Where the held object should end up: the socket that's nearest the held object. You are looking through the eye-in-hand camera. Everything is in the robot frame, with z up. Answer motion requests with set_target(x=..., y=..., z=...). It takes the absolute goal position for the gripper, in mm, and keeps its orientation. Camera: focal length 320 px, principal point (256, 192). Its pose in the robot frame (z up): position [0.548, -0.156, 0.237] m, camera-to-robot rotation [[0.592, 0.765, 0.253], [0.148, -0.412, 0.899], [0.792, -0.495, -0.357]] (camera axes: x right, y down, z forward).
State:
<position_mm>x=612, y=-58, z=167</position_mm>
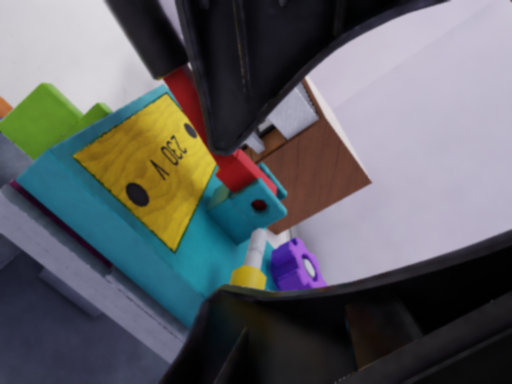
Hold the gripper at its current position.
set_target(x=612, y=-58, z=167)
